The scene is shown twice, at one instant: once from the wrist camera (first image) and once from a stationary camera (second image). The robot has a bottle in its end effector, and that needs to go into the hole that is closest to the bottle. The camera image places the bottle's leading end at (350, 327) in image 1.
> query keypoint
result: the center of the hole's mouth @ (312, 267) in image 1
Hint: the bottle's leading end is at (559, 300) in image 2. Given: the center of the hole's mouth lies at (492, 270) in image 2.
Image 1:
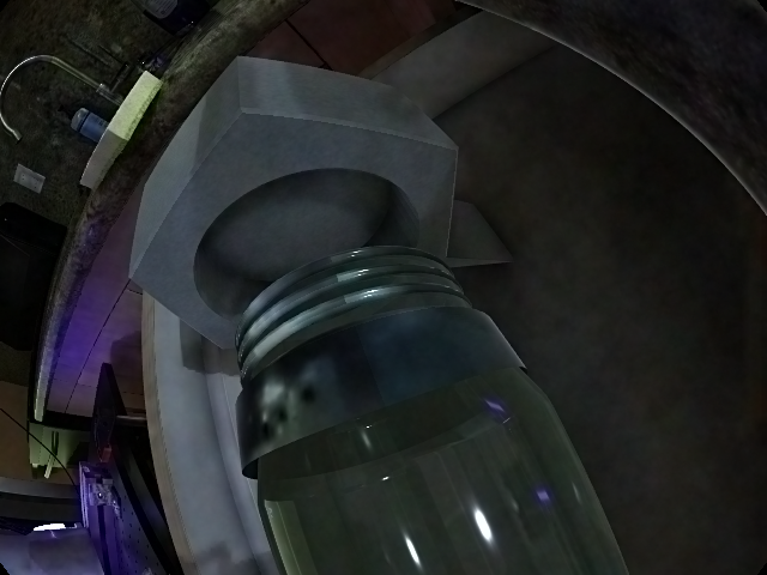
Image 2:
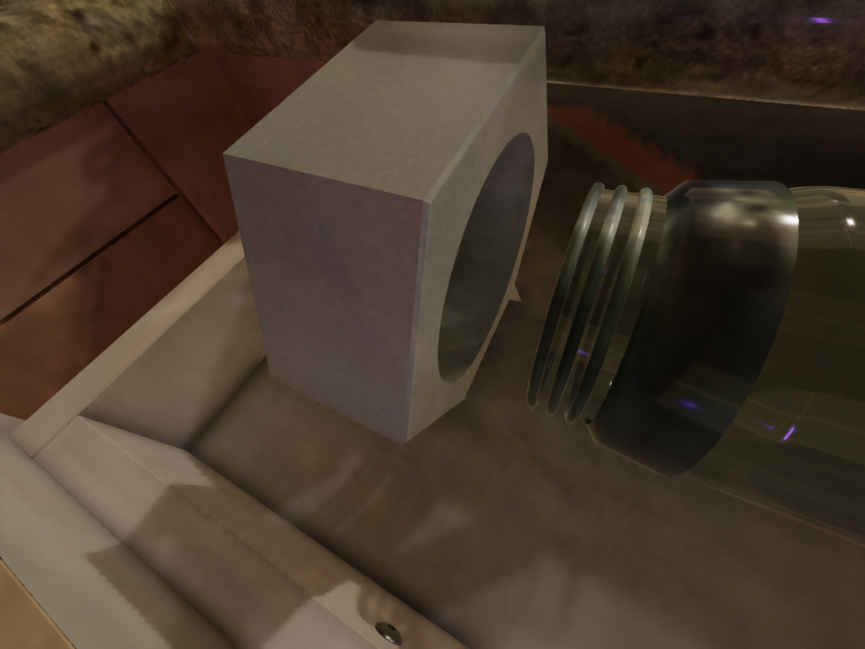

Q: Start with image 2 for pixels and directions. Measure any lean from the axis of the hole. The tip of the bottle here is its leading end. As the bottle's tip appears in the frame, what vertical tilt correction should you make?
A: Tip tilted up
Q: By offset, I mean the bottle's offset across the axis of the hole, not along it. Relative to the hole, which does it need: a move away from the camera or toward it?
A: toward
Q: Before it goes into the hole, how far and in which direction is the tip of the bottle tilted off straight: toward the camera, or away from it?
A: 3° away from the camera
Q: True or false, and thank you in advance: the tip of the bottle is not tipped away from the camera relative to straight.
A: False
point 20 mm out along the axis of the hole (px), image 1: (332, 326)
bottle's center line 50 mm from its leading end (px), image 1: (419, 508)
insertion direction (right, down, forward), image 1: [-0.37, -0.79, 0.49]
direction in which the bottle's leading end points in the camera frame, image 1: [-0.34, -0.77, 0.55]
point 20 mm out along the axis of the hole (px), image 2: (564, 291)
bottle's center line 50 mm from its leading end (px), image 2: (789, 357)
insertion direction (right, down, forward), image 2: [-0.89, -0.33, 0.33]
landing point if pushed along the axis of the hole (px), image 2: (493, 280)
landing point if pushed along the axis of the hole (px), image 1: (329, 271)
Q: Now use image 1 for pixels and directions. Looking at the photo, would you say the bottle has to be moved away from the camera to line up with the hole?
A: No
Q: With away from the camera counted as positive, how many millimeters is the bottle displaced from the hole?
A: 4.5 mm
